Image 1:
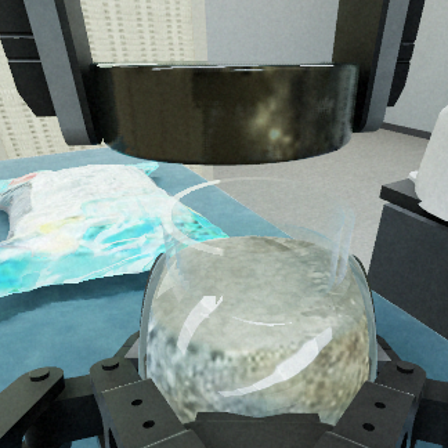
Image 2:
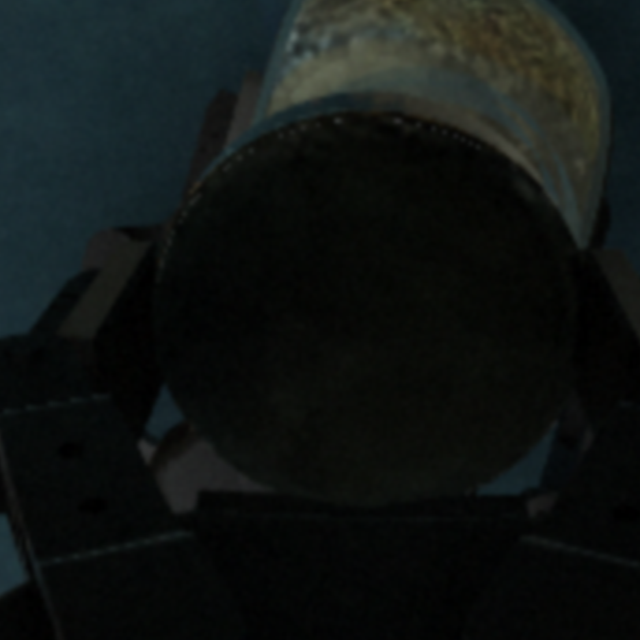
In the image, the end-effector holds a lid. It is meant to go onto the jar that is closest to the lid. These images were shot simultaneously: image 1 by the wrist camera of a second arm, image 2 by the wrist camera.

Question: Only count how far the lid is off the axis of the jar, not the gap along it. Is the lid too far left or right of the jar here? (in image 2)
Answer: left
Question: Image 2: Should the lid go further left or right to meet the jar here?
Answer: right
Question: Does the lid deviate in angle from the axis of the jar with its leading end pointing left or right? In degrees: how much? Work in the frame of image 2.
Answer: 0°
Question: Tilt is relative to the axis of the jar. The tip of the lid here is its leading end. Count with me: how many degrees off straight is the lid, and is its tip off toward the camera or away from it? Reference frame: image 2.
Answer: 2 degrees, away from the camera.
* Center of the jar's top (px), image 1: (257, 208)
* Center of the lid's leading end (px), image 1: (229, 134)
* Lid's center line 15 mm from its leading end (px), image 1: (227, 72)
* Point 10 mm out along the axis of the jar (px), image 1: (258, 177)
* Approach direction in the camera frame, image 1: [-0.02, 0.84, 0.55]
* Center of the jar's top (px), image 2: (418, 244)
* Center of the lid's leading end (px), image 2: (371, 290)
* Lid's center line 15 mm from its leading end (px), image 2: (369, 325)
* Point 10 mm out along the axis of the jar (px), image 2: (420, 264)
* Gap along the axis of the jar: 22.7 mm
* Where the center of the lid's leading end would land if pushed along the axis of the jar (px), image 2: (372, 241)
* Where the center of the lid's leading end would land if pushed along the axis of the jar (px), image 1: (231, 210)
